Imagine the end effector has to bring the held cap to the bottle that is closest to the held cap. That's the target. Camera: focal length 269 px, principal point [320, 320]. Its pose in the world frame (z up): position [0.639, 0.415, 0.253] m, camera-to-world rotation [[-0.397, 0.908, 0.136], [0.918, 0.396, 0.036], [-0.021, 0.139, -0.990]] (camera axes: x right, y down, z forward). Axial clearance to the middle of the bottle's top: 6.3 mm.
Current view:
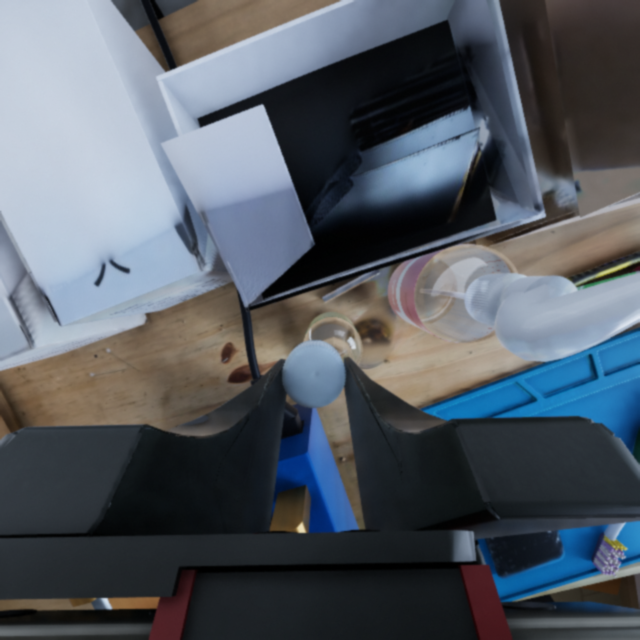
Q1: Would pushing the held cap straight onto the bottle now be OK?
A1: No. Swing the held cap's rear end 7° further from the camera, pivoting on its leading end. Shift the held cap 11 mm to the right. Then push it straight on.
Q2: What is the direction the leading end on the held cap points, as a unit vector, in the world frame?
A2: [0.12, 0.03, -0.99]
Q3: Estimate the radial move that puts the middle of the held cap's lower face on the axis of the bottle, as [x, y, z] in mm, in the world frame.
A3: [-3.5, 10.3, 0.0]
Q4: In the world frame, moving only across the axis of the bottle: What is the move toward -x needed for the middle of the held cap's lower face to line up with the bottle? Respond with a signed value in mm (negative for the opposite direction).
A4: +3
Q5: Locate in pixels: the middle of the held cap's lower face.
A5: [314, 367]
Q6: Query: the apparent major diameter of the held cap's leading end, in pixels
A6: 56
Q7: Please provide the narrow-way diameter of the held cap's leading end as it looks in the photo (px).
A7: 56
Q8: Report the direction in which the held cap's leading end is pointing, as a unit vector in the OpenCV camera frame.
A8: [0.00, -0.02, 1.00]
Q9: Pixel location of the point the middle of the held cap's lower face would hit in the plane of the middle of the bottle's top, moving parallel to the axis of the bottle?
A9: [315, 364]
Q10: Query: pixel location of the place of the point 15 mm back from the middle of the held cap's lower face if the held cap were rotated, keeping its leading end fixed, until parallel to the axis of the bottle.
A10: [313, 377]
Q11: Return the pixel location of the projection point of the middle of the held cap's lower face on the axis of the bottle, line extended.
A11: [333, 369]
